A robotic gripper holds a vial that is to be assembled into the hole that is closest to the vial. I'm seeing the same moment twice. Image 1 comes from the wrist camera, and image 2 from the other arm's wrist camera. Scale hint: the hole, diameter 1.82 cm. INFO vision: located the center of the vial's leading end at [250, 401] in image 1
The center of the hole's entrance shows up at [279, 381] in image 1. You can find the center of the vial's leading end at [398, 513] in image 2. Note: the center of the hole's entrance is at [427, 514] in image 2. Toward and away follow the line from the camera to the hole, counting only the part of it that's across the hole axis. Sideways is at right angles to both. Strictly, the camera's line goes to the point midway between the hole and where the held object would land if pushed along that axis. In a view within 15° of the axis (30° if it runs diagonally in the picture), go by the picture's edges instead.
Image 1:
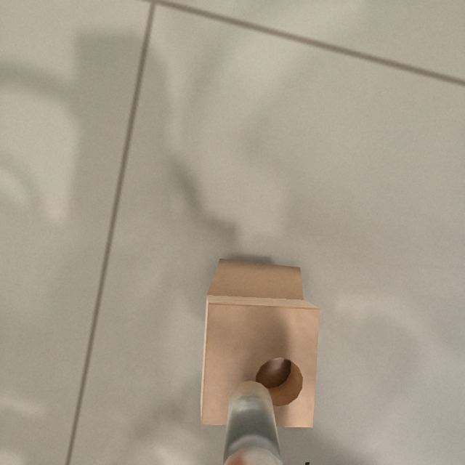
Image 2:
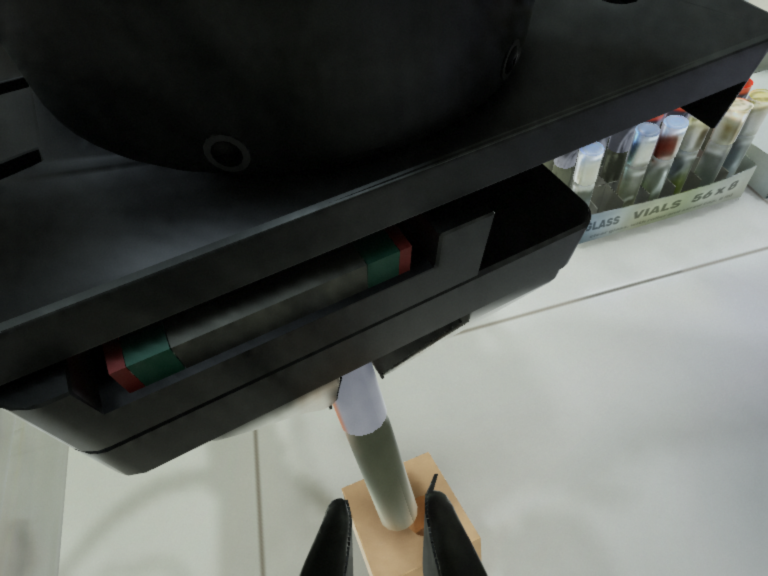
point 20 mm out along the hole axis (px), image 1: [289, 399]
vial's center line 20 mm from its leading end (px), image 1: [251, 423]
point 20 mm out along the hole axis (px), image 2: [423, 483]
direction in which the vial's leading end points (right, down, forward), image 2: [0.22, 0.81, 0.54]
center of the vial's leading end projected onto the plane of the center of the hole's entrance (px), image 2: [402, 534]
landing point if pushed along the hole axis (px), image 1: [246, 389]
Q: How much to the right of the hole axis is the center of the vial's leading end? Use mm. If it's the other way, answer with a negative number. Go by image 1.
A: -12.2
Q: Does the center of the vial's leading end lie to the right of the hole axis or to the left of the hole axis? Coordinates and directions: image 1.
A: left
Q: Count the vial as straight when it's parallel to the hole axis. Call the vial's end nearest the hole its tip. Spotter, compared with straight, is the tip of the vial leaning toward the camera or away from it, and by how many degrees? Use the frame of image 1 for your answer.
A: Away from the camera, 3°
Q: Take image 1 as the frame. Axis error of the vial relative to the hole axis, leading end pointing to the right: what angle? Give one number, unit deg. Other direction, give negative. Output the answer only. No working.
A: 5
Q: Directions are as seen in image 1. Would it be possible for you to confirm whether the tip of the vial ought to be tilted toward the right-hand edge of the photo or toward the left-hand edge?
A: It ought to be tilted toward the left-hand edge.
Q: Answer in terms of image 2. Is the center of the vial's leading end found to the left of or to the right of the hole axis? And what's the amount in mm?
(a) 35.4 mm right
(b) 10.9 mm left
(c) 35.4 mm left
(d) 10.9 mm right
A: b
